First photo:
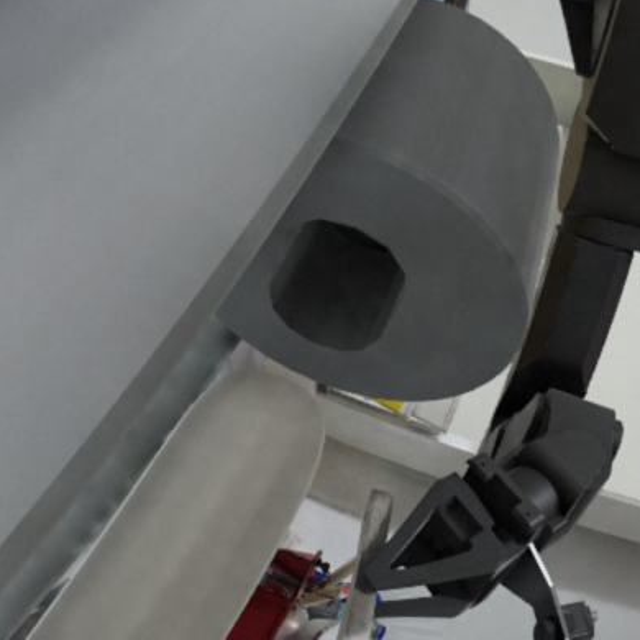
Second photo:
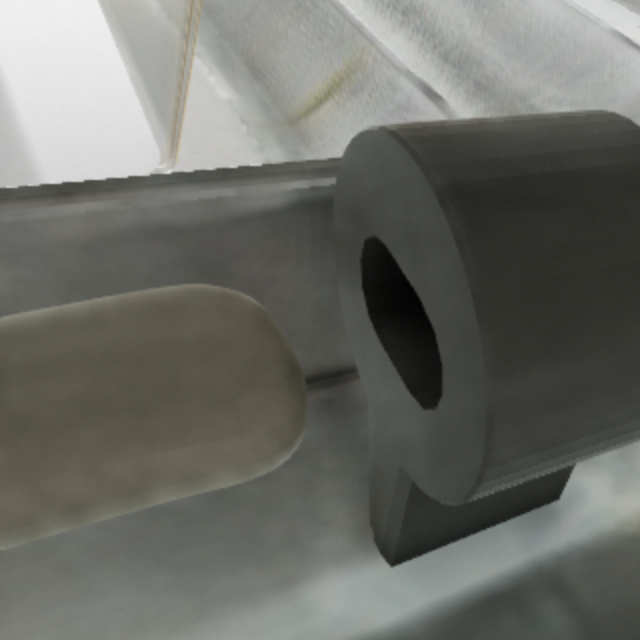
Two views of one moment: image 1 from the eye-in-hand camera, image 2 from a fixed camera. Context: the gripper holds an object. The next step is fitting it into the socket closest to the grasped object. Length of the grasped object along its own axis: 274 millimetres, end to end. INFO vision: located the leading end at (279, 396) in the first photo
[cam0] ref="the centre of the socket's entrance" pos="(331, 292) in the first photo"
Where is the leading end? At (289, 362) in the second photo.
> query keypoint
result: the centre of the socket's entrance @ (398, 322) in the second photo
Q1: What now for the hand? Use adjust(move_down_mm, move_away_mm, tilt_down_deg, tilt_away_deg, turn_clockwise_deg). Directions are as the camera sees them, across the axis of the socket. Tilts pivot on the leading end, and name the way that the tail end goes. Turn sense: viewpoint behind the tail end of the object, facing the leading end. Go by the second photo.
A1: adjust(-2.0, 2.0, -2, 1, 0)
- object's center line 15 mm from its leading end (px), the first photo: (217, 504)
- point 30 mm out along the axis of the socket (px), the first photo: (219, 500)
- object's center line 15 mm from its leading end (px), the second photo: (148, 398)
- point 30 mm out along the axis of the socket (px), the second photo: (137, 377)
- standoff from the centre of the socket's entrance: 14.7 mm
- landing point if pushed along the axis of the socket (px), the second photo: (407, 336)
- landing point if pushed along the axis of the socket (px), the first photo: (327, 304)
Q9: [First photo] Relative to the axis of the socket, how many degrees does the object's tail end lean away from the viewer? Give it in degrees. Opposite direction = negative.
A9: 3
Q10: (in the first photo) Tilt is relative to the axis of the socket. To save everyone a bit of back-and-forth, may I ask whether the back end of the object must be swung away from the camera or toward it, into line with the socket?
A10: Toward
